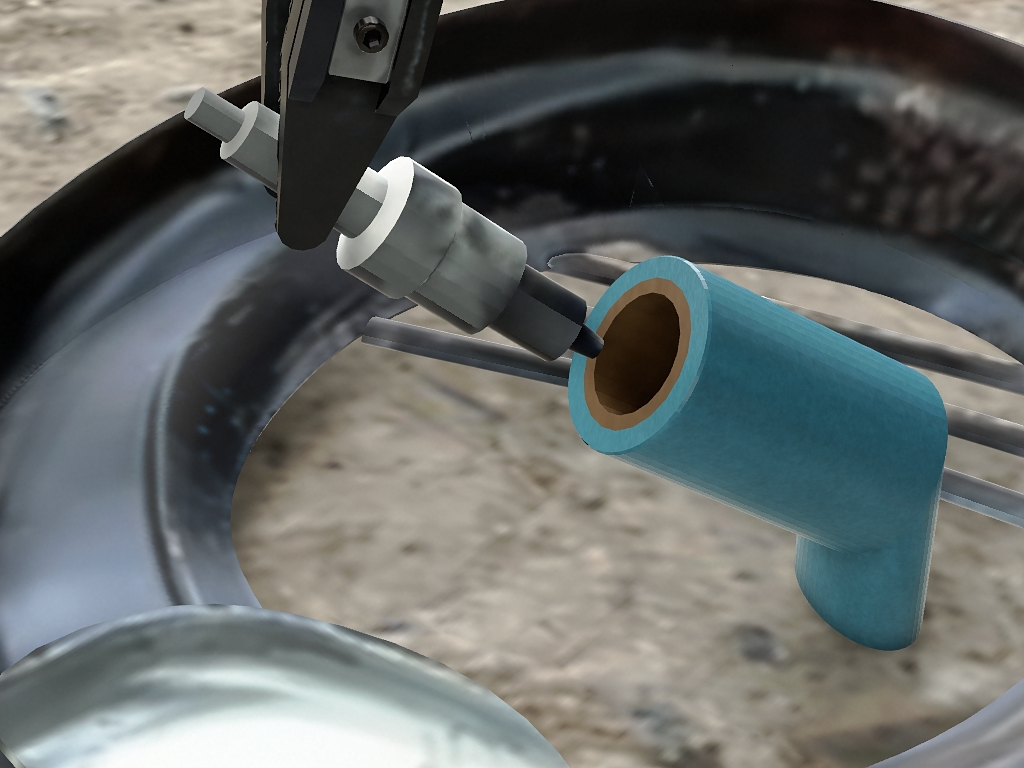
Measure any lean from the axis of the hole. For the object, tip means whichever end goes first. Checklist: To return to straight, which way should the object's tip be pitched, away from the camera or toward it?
The tip should be pitched 7° away from the camera.
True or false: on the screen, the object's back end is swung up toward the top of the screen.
True
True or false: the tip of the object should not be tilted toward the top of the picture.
False
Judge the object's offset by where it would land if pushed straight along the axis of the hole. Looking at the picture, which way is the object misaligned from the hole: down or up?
Down
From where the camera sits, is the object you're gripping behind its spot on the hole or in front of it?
Behind
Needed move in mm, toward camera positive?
3.7 mm
